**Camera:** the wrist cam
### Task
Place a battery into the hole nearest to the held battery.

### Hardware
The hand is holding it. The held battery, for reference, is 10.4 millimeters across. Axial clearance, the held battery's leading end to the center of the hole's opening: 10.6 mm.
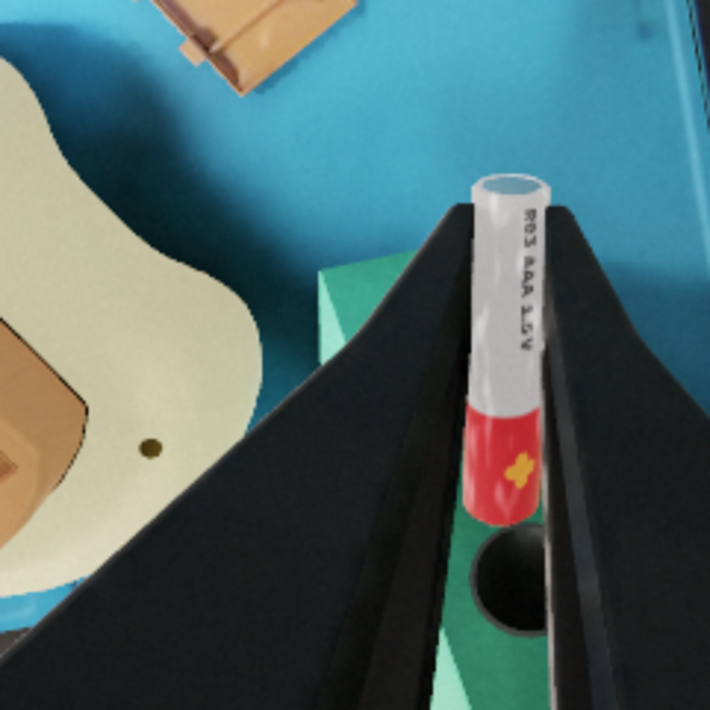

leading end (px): (501, 507)
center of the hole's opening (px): (529, 575)
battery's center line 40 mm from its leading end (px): (510, 213)
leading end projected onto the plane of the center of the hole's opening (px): (499, 572)
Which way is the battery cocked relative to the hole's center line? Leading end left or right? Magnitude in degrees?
0°
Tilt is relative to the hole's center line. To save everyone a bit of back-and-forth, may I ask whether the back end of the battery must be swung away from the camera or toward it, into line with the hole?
Toward
